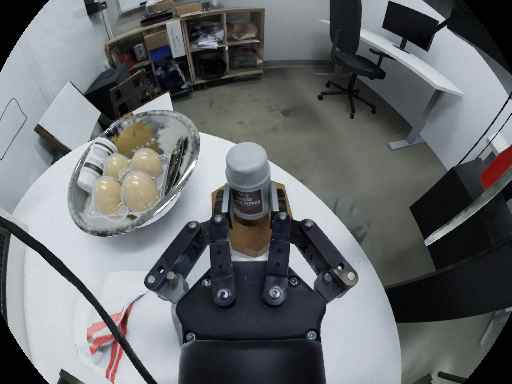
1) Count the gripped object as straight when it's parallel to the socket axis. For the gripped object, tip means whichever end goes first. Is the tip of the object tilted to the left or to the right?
The tip is tilted to the right.
